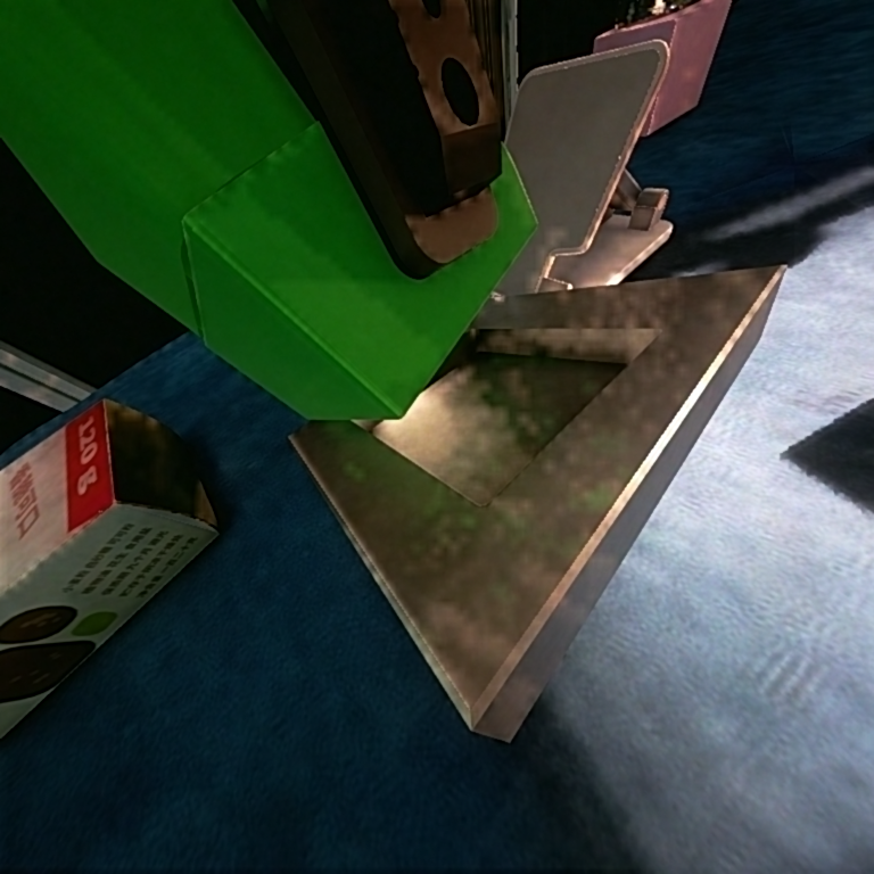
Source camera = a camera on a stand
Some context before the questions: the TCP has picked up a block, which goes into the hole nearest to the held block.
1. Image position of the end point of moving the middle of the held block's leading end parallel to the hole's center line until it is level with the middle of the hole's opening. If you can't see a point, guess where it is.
(422, 383)
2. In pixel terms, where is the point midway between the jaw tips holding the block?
(369, 311)
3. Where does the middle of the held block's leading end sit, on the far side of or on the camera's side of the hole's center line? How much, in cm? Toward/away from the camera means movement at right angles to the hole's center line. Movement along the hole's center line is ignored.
far side, 1.28 cm
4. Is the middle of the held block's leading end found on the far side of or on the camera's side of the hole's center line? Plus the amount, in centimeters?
far side, 1.28 cm
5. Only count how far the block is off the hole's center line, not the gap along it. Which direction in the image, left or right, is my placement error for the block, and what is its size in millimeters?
Left, 15.9 mm
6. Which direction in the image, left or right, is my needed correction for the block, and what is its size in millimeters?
Right, 15.9 mm
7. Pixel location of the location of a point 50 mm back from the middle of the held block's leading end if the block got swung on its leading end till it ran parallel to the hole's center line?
(294, 107)
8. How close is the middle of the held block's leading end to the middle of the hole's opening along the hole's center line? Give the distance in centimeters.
1.51 cm
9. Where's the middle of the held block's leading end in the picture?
(402, 342)
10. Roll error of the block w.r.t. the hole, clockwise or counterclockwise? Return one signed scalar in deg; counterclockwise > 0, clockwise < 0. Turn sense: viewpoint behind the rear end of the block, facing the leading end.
+10
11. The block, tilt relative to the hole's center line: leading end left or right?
right
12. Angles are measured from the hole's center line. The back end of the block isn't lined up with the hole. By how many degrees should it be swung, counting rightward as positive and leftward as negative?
+17°
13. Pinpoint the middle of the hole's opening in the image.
(475, 380)
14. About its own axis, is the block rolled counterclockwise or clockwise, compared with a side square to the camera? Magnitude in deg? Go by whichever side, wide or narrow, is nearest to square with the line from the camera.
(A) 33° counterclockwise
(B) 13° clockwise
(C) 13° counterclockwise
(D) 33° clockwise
A
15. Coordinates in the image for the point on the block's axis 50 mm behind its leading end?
(241, 156)
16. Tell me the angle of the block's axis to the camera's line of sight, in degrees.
77°
